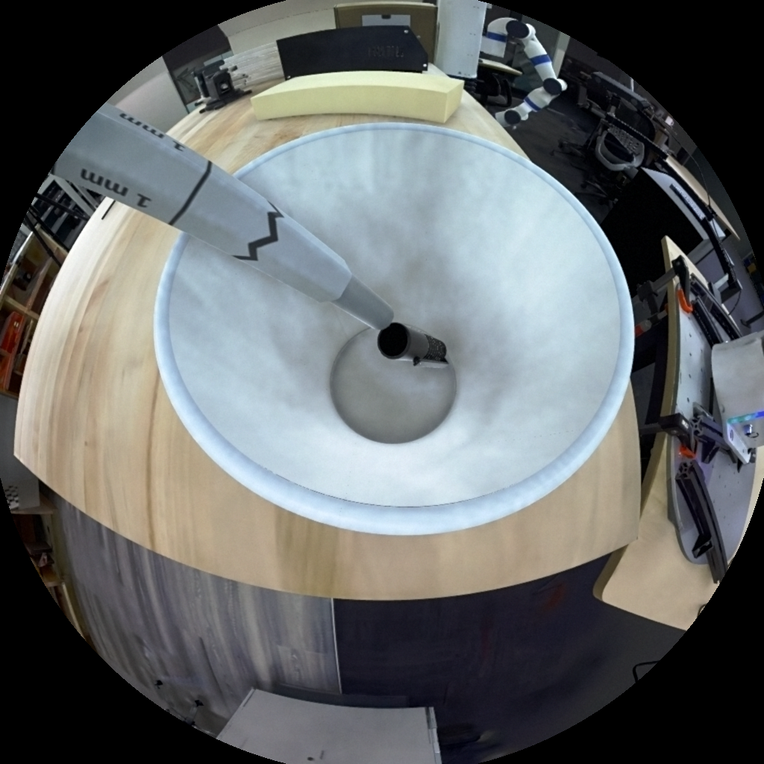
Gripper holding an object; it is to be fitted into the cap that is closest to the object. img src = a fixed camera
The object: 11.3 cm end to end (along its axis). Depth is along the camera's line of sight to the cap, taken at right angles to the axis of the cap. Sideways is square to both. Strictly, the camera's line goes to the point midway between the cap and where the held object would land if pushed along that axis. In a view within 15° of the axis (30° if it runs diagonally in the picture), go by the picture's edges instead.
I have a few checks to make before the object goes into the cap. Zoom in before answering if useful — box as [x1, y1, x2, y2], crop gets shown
[300, 260, 430, 390]
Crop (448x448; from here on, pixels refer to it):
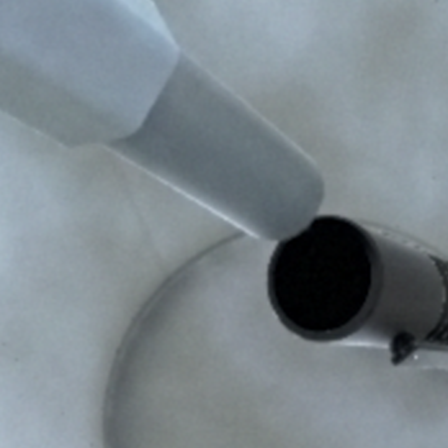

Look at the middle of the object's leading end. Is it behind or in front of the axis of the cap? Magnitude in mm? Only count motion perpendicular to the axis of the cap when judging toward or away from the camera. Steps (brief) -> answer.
Leading end at (279, 194), cap at (321, 277)
Gap along the axis ≈ 5.5 mm
Pushed straight in, it lands at (306, 205)
Its miss has a component of 35.2 px away from the viewer
Scale that way ≈ 9.21 px/mm
Offset = 35.2 / 9.21 = 3.8 mm
=> Behind, 3.8 mm

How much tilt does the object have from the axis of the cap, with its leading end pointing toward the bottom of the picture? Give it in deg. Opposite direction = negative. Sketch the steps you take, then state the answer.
Leading end at (279, 194)
30 mm back along its center line: (78, 54)
If it were straight, that would be at (53, 118)
The difference has a component of 68.6 px toward the top of the picture
At about 15.04 px/mm, that's 68.6 / 15.04 = 4.6 mm
Its rear end leans asin(4.6 / 30) = 9° that way, so its leading end points toward the bottom of the picture
=> 9

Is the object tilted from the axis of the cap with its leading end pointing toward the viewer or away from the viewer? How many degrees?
0°
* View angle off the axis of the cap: 27°
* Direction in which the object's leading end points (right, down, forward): [0.43, 0.11, 0.90]
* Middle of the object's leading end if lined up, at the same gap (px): (293, 271)
